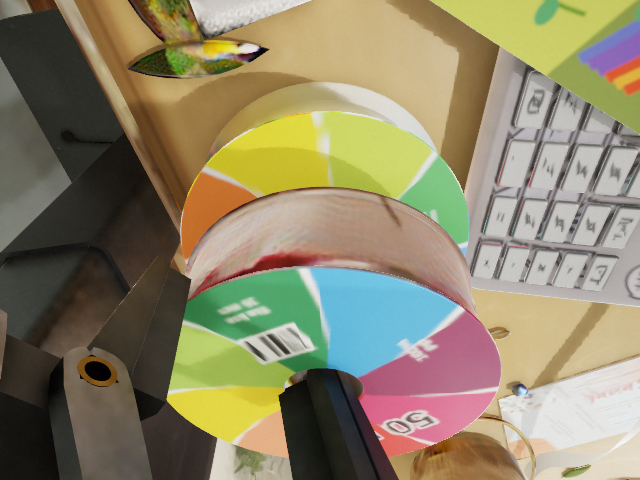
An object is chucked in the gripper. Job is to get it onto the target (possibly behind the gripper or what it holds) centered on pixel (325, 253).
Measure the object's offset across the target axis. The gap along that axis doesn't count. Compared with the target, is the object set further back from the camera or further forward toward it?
Further back

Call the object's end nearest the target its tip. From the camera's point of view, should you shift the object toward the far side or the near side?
The near side

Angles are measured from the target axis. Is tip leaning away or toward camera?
toward

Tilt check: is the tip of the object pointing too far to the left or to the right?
right

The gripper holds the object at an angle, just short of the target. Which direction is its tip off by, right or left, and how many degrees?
Right, 3 degrees
